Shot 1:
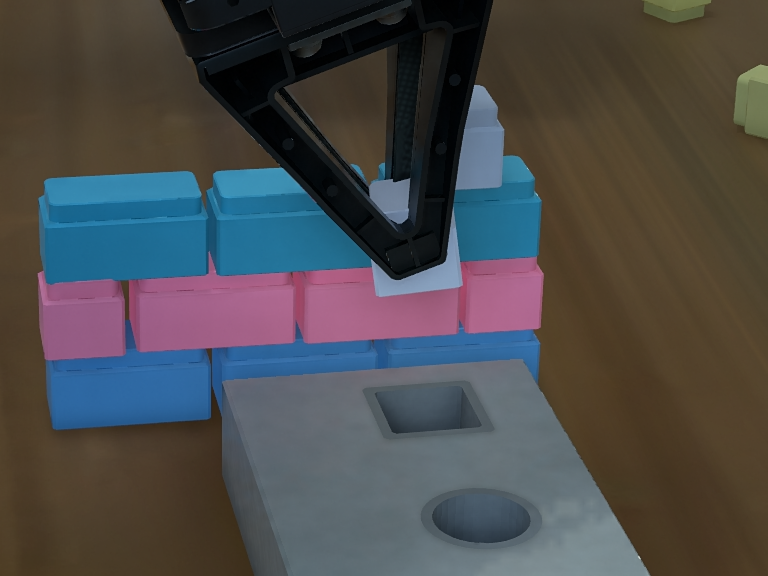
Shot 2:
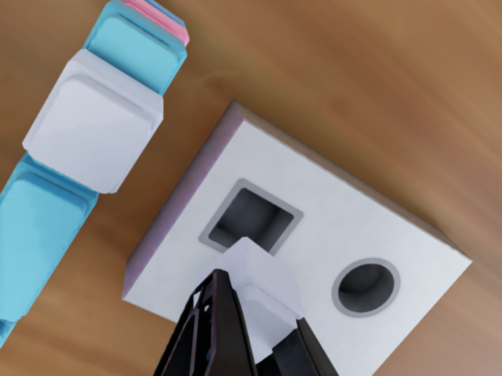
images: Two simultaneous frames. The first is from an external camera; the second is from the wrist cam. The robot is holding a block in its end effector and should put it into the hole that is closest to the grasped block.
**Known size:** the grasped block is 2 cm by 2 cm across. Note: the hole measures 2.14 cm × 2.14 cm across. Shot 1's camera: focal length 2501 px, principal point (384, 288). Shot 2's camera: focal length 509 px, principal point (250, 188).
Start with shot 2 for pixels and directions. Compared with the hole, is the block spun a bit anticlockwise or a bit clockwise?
clockwise
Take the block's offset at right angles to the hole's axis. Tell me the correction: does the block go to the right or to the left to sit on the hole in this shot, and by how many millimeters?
To the right, 6.0 millimeters
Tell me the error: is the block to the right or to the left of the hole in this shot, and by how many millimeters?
To the left, 6.0 millimeters
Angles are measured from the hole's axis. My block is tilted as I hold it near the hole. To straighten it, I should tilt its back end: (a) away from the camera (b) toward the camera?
b
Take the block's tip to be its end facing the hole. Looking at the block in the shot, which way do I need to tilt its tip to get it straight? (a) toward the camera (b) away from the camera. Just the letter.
b
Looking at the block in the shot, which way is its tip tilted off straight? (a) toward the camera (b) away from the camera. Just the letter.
a
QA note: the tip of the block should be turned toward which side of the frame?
Left
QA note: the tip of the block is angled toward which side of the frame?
Right
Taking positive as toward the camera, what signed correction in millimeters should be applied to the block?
-3.9 mm
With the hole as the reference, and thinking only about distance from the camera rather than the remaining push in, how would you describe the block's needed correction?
Further from the camera
